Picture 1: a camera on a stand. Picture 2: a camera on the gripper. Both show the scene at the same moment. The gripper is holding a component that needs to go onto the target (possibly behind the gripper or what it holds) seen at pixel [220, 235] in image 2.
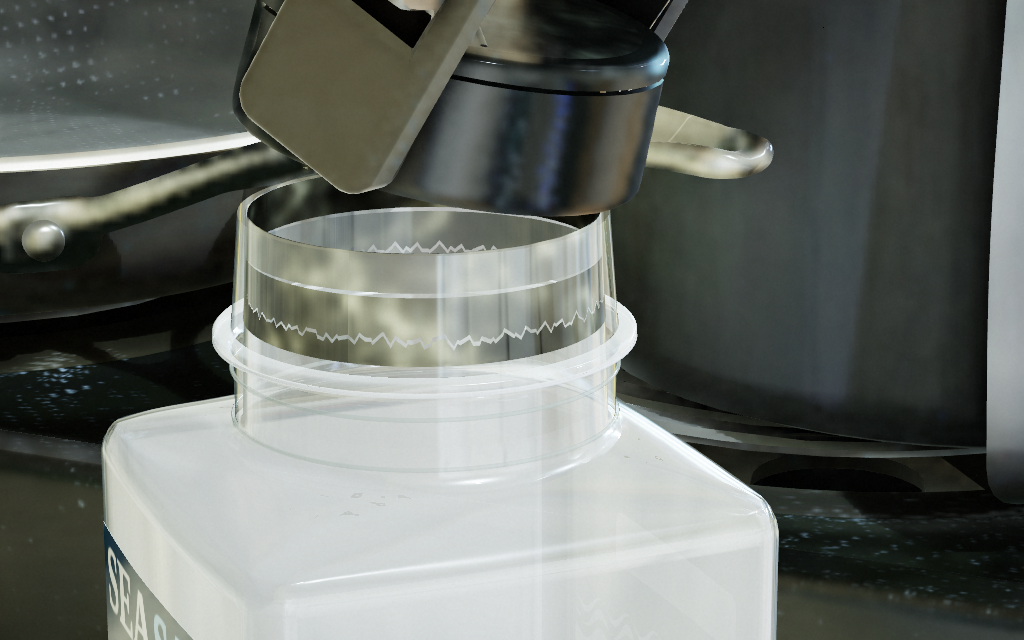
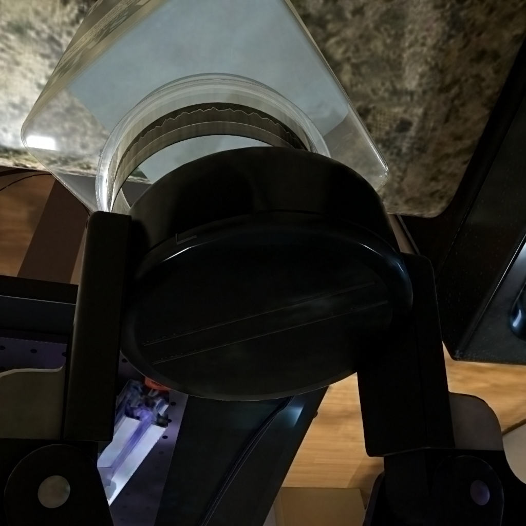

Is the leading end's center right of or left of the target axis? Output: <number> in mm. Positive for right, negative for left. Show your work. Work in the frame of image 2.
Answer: Leading end at (255, 252), target at (220, 235)
Gap along the axis ≈ 6.9 mm
Pushed straight on, it lands at (252, 234)
Its miss has a component of 31.6 px right
Scale that way ≈ 4.69 px/mm
Offset = 31.6 / 4.69 = 6.7 mm
Answer: 6.7
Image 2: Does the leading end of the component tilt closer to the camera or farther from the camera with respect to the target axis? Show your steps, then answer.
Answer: If it were straight, the component would be seen about 36° from end-on
It's seen about 48° from end-on
Its tail end leans 48 - 36 = 12° farther from the camera, so its leading end points closer to the camera
Answer: closer
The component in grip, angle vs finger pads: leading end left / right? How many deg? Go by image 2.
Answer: 1° right
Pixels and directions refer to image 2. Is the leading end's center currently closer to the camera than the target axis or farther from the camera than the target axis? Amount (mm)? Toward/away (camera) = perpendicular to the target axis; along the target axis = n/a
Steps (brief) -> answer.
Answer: Image 2: leading end at (255, 252), target at (220, 235)
Image 1: leading end at (435, 145), target at (423, 208)
Let g be the gap along the axis, d the offset away from image 2's camera, and s the offset to the right in image 2
s ≈ 6.7 mm
In image 2 it looks 4.0 mm out along the axis: 0.56 g + 0.83 d - 0.04 s = 4.0
In image 1 it looks 8.3 mm out along the axis: 0.97 g - 0.04 d + 0.24 s = 8.3
Solving: g = 6.9 mm, d = 0.5 mm
Answer: 0.5 mm farther
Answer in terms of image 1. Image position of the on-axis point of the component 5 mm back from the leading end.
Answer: (443, 109)
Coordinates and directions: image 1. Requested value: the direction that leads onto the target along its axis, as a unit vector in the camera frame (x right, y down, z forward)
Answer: [0.00, 0.96, 0.28]
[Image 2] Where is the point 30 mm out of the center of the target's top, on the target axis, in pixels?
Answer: (228, 333)
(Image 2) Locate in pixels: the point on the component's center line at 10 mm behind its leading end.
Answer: (260, 291)
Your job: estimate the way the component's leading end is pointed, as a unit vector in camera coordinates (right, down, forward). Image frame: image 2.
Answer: [-0.10, -0.75, 0.65]
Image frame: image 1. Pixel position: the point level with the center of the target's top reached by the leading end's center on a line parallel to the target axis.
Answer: (436, 196)
